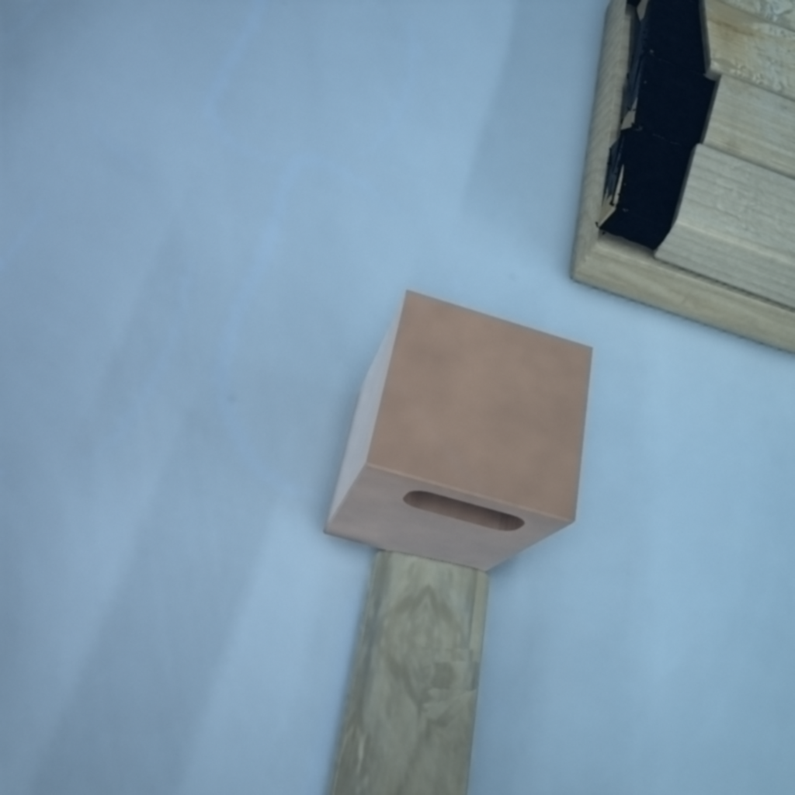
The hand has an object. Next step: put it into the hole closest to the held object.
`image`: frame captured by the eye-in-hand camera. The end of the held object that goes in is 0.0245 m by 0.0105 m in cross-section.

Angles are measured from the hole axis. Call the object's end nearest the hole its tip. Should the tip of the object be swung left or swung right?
It should be swung right.

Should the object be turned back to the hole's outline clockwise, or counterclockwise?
clockwise

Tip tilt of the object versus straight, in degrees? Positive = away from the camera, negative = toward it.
+4°

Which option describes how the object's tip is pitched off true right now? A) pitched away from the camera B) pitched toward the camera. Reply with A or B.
A

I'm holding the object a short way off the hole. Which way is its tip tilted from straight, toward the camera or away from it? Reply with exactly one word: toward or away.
away

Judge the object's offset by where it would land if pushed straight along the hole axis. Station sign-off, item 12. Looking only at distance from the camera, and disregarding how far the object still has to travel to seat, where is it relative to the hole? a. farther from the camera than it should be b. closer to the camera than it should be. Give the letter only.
a

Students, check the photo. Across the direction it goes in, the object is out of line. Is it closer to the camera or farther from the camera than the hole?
Farther

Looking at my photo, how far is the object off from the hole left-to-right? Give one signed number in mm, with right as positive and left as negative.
-4.6 mm
